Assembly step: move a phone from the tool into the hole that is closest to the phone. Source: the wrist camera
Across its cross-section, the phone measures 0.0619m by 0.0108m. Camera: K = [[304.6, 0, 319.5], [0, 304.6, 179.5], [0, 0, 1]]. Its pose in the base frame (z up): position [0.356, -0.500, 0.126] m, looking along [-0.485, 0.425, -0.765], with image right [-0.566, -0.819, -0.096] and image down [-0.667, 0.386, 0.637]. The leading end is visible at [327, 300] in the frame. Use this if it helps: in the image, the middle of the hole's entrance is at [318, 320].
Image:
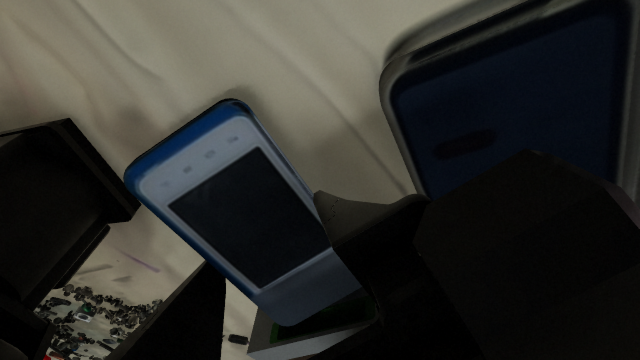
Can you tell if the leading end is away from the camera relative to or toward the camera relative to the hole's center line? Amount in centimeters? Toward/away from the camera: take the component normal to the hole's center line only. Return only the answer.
Toward, 0.11 cm
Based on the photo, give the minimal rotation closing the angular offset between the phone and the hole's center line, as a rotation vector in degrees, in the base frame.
[0, -4, 3]
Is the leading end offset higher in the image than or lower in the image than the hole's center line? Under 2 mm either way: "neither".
Higher
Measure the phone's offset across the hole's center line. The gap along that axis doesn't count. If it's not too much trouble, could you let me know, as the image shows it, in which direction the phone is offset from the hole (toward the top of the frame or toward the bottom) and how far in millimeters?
Toward the top of the frame, 12.1 mm
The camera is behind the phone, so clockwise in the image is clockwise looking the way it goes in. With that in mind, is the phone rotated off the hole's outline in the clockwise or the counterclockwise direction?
It's rotated off in the counterclockwise direction.
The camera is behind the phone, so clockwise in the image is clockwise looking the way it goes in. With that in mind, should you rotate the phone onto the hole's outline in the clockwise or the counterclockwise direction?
Rotate it in the clockwise direction.
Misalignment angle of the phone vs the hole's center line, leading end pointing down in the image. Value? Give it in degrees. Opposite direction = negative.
5
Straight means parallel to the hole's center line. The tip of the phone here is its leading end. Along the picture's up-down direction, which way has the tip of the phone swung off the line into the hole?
Downward
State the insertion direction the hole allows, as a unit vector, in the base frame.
[-1.00, 0.00, 0.00]
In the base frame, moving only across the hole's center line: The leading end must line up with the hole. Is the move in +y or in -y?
+y
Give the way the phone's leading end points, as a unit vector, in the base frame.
[-1.00, 0.05, 0.07]
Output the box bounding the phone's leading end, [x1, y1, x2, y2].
[289, 271, 368, 328]
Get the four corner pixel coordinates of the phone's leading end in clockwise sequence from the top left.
[289, 314], [363, 271], [368, 284], [291, 328]
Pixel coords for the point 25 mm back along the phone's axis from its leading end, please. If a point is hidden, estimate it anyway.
[304, 275]
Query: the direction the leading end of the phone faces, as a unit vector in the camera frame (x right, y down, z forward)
[0.51, 0.73, 0.45]
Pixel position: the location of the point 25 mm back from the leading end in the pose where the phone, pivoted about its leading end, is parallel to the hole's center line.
[302, 278]
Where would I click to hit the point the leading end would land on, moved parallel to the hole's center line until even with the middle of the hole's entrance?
[331, 303]
